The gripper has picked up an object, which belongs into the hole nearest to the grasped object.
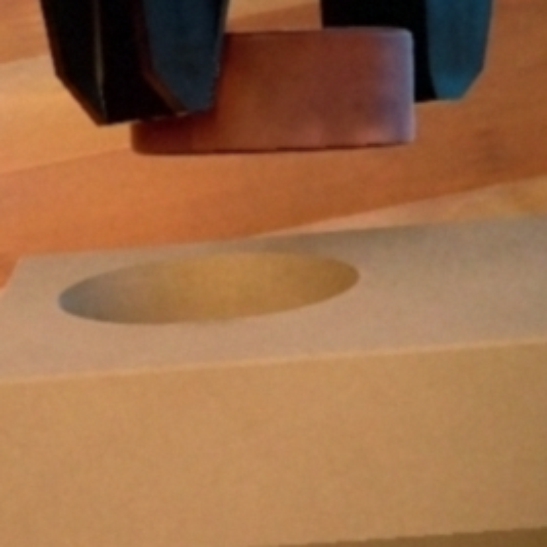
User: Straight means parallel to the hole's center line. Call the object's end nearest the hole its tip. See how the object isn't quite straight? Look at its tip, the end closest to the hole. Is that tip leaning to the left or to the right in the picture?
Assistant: Left
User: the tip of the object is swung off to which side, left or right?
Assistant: left
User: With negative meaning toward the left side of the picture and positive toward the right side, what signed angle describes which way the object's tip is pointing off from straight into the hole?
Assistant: -3°
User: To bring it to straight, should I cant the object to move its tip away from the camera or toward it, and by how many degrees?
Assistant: Tip away from the camera, 8°
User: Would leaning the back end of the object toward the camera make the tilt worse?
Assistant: No
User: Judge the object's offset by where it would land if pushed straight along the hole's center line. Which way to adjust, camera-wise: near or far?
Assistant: Near.
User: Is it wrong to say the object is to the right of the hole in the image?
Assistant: No
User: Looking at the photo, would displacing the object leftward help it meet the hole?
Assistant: Yes
